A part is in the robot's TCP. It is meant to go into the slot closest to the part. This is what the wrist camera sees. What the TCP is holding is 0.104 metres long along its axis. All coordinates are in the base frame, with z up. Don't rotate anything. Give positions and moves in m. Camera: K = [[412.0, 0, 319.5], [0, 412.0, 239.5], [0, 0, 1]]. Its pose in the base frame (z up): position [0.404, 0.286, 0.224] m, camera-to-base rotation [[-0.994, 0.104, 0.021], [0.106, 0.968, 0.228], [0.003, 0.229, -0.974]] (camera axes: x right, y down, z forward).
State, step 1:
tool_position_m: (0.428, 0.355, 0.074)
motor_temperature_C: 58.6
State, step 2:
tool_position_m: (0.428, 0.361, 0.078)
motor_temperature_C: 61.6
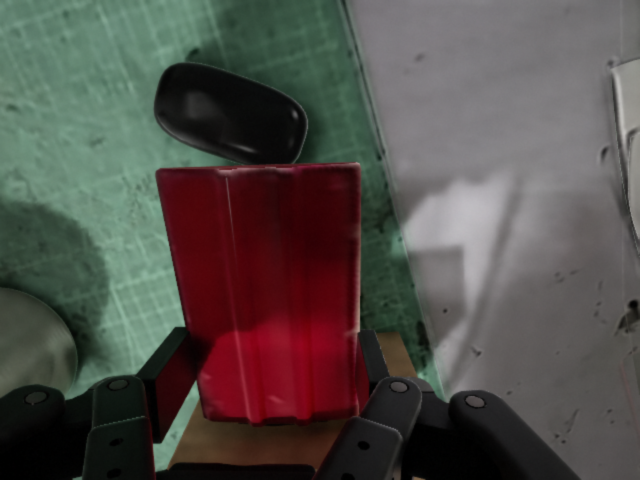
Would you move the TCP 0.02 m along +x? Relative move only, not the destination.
(0.020, 0.000, 0.000)

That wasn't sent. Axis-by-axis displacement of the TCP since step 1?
(0.000, 0.006, 0.004)
